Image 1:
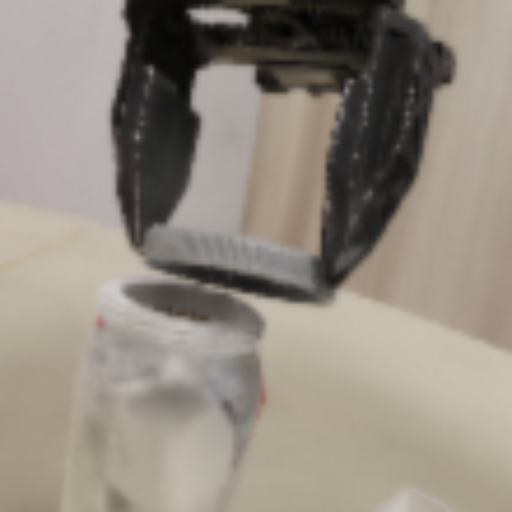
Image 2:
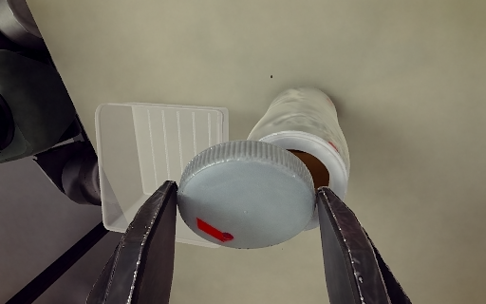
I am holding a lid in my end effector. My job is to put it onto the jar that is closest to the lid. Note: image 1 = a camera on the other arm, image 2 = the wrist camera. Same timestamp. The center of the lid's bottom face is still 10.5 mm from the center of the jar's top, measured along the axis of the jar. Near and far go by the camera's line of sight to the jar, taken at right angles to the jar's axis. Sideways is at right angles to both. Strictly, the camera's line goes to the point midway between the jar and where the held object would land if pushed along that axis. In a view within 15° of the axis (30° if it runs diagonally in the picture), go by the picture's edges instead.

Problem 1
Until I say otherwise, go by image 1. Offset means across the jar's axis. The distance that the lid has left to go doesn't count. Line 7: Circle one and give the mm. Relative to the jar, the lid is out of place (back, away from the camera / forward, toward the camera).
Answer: Forward, toward the camera, 9 mm
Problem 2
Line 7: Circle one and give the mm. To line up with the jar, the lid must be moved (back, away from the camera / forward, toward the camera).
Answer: Back, away from the camera, 9 mm
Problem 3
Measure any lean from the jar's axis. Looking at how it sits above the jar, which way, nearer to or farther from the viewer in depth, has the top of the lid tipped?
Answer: Away from the viewer
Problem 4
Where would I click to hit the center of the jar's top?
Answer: (184, 299)
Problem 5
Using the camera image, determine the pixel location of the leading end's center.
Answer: (238, 282)
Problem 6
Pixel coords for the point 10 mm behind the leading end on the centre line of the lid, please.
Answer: (244, 246)
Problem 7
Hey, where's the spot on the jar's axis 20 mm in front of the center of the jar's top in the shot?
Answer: (195, 230)
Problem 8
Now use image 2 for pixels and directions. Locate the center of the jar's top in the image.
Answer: (289, 187)
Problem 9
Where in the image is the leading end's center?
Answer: (246, 192)
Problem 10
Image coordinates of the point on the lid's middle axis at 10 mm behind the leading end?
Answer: (245, 213)
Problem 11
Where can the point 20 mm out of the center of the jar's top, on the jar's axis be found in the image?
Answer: (285, 215)
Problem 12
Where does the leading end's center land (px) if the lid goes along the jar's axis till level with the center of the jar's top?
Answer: (251, 180)
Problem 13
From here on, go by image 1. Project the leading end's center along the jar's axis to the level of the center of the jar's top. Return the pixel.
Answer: (231, 319)
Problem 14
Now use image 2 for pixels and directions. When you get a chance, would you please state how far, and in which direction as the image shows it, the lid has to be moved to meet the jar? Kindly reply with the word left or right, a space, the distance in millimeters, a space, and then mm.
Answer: right 16 mm
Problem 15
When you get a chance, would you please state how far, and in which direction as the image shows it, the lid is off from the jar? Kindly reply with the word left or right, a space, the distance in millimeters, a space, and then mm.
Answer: left 16 mm
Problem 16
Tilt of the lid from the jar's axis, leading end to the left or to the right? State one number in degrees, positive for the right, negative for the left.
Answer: -14
